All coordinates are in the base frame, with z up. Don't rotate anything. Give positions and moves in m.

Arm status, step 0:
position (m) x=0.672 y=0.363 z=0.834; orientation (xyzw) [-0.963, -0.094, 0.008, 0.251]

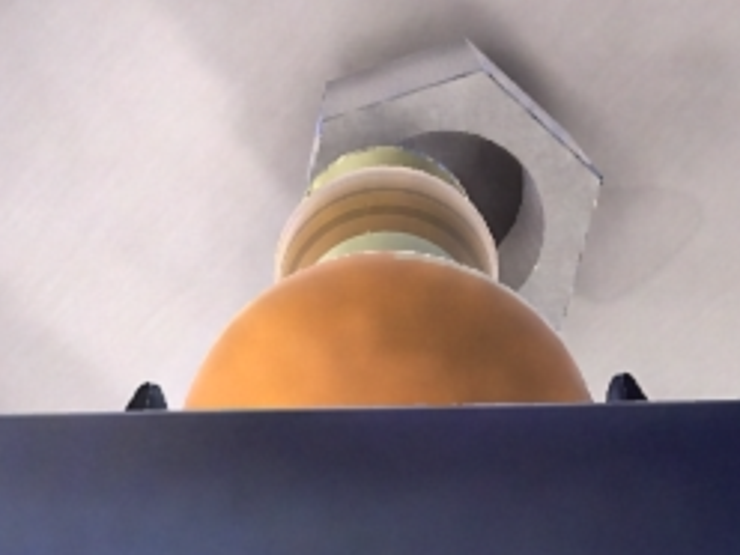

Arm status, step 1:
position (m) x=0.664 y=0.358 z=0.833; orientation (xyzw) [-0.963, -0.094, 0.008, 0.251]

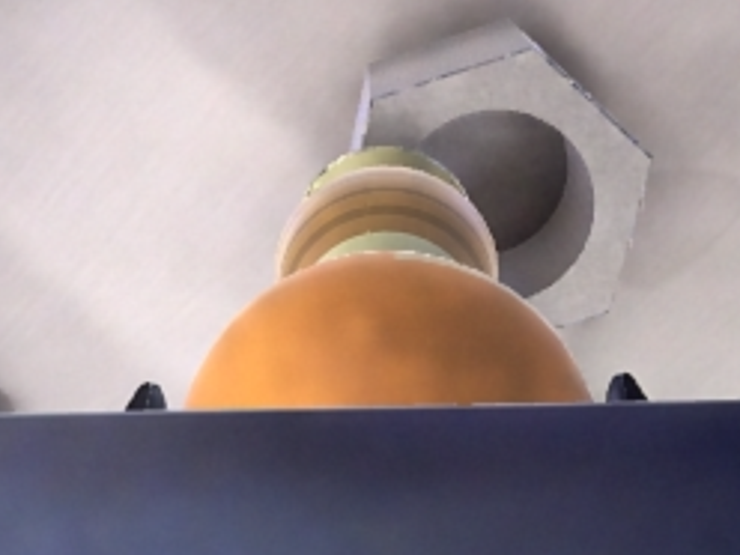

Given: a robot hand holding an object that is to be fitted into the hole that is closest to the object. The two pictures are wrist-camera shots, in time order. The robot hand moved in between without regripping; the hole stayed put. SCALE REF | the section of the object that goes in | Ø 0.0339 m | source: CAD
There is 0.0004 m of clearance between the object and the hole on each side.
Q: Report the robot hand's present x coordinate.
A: 0.664 m

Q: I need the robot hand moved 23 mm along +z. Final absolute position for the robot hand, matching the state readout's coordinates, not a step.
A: x=0.664 y=0.358 z=0.856

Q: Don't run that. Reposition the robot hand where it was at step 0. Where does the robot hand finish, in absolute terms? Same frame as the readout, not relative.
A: x=0.672 y=0.363 z=0.834
